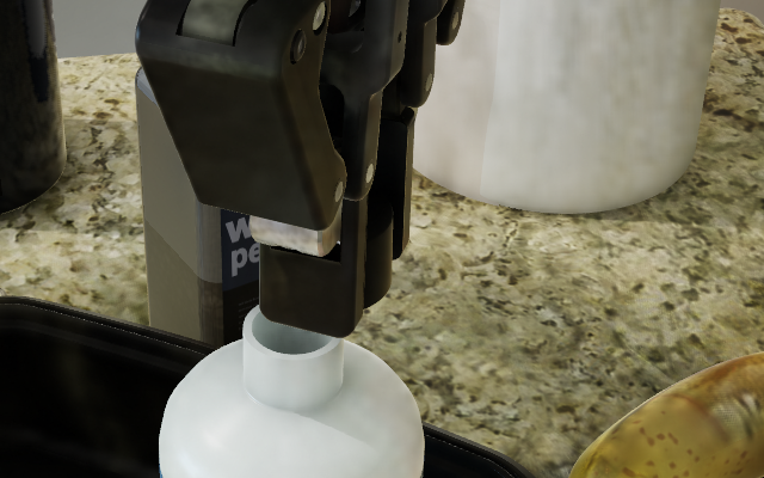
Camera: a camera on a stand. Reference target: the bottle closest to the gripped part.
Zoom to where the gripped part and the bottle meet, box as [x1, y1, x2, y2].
[140, 40, 550, 450]
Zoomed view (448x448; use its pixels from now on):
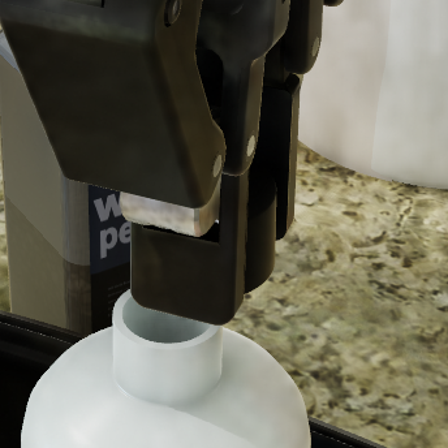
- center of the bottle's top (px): (168, 313)
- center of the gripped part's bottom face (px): (208, 261)
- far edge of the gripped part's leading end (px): (208, 223)
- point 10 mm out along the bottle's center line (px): (168, 276)
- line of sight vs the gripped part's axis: 54°
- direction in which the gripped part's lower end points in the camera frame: [-0.02, 0.82, 0.57]
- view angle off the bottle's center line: 51°
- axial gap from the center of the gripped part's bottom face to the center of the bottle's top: 19.1 mm
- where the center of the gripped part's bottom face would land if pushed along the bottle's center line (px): (207, 332)
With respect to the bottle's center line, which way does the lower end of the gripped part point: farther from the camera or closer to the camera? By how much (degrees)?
1° closer
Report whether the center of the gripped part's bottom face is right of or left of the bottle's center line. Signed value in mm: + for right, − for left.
8.5
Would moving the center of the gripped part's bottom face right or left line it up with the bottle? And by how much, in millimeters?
8.5 mm left
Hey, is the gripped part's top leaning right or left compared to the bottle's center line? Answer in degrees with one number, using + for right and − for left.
-1
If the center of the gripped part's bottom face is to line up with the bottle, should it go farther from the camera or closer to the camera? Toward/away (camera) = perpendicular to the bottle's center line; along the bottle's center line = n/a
farther
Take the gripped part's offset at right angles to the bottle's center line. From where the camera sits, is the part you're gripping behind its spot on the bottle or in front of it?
In front
